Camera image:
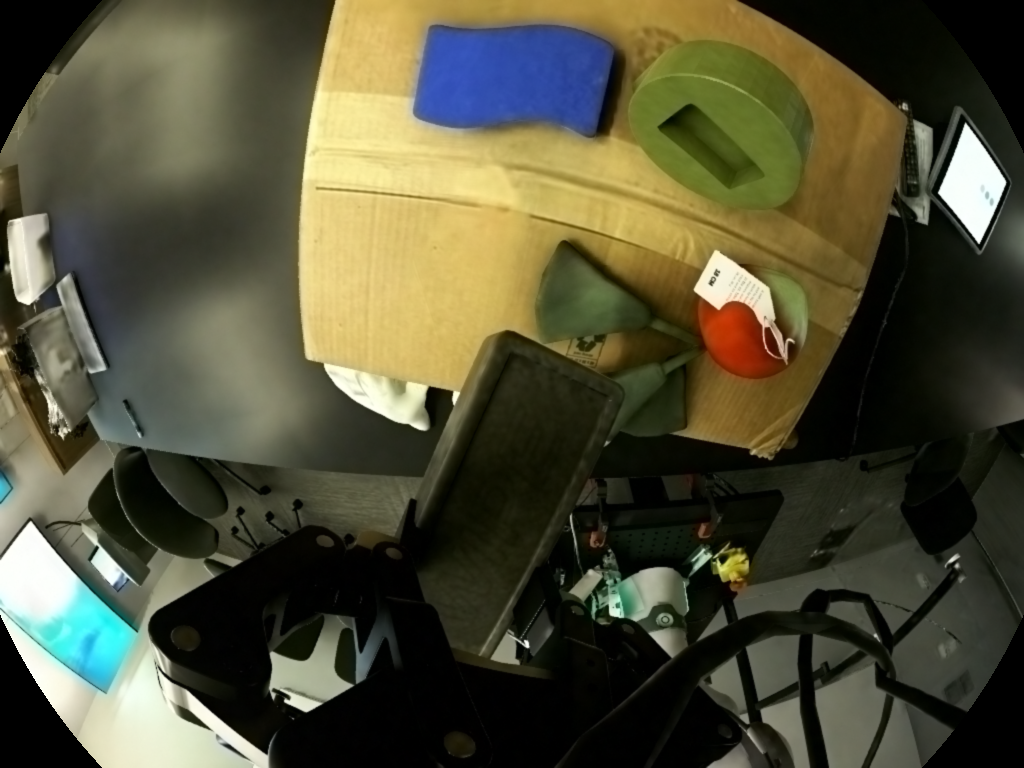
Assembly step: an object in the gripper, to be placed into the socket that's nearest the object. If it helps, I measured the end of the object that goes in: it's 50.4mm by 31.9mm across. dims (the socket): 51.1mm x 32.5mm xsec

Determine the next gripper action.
Swing the object's tail end 7° left and 5° away from the camera, pivoting on its leading end. Move the object 0.0146 m right and 0.0189 m away from the camera. Then slide it straight in.
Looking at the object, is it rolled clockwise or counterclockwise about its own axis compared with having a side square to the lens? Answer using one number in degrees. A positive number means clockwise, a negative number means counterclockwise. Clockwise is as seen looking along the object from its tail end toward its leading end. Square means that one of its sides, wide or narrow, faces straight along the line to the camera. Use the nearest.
+17
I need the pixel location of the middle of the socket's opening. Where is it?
(712, 149)
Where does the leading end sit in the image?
(557, 357)
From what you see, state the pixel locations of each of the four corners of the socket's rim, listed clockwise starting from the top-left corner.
(655, 127), (690, 101), (769, 176), (727, 190)
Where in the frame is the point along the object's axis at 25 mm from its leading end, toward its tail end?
(529, 421)
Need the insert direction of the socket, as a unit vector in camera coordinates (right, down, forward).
[0.50, -0.86, -0.08]
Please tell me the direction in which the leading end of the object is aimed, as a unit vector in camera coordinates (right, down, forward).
[0.40, -0.92, 0.02]
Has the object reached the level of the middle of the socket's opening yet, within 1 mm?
no
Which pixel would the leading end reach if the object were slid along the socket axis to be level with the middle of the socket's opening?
(695, 112)
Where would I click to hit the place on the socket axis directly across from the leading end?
(589, 378)
